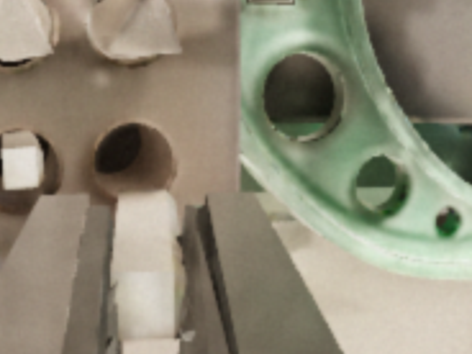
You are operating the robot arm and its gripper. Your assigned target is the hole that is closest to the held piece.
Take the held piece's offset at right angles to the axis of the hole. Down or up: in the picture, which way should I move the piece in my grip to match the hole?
up
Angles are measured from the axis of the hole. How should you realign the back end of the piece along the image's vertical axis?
Tilt it up
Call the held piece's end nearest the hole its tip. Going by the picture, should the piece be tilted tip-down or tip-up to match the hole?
tip-down
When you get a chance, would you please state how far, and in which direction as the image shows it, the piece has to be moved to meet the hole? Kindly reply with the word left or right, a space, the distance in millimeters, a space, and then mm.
right 4 mm
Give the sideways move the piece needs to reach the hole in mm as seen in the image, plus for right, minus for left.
+4 mm
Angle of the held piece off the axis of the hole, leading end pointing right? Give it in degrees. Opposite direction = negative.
+10
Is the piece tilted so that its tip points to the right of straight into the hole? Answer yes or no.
yes
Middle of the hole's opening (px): (134, 162)
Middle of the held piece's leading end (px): (147, 215)
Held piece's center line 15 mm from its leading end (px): (148, 266)
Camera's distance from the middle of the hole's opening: 11.2 cm
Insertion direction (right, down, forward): [-0.18, -0.30, 0.94]
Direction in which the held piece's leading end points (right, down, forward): [0.00, -0.41, 0.91]
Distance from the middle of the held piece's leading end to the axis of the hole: 4 mm
